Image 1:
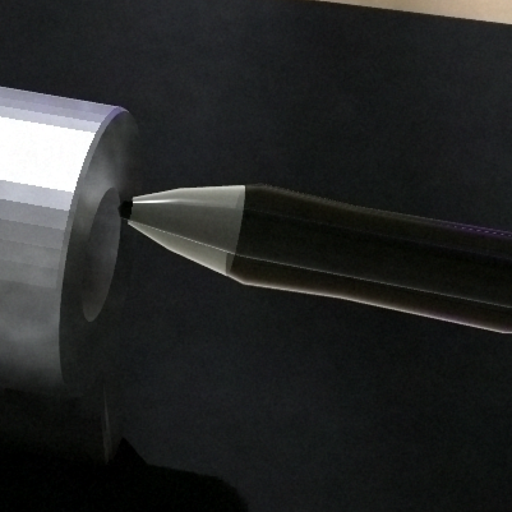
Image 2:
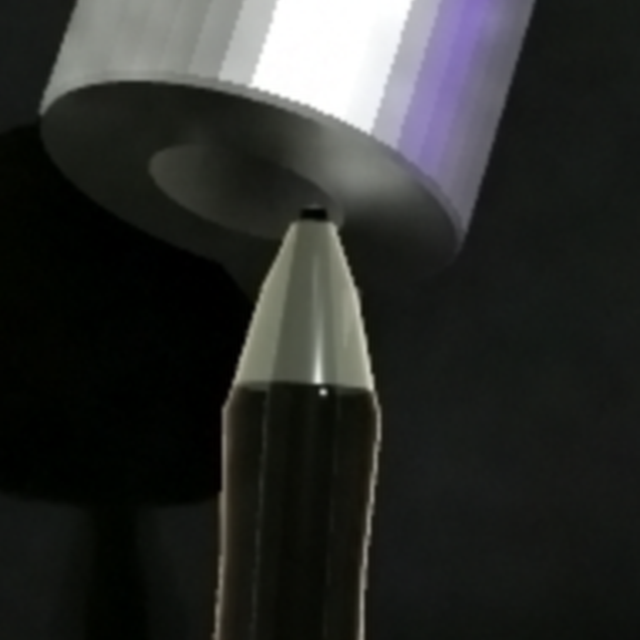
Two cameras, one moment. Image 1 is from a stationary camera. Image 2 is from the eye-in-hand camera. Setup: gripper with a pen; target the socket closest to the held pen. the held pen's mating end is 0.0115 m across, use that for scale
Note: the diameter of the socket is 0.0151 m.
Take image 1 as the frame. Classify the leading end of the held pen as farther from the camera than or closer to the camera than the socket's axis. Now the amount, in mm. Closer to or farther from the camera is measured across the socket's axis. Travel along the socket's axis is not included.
farther, 2.5 mm
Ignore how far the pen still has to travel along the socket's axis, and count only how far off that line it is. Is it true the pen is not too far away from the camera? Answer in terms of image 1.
No
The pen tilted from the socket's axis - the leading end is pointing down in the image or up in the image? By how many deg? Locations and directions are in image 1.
up, 1 deg
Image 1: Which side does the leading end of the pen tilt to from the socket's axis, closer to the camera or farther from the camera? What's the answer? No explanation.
closer
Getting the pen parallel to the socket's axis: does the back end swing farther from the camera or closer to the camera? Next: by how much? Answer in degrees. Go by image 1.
closer, 17 deg
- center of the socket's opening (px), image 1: (101, 254)
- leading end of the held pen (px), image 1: (117, 208)
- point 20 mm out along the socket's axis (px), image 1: (274, 285)
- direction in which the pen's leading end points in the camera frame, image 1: [-0.98, -0.19, -0.09]
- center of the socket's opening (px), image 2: (245, 195)
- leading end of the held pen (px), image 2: (314, 204)
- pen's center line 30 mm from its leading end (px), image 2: (289, 612)
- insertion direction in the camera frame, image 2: [0.30, -0.94, 0.16]
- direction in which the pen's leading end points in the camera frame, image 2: [0.06, -1.00, -0.02]
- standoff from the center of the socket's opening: 0.3 mm
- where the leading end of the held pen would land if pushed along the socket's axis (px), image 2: (315, 200)
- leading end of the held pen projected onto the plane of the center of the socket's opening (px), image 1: (114, 208)
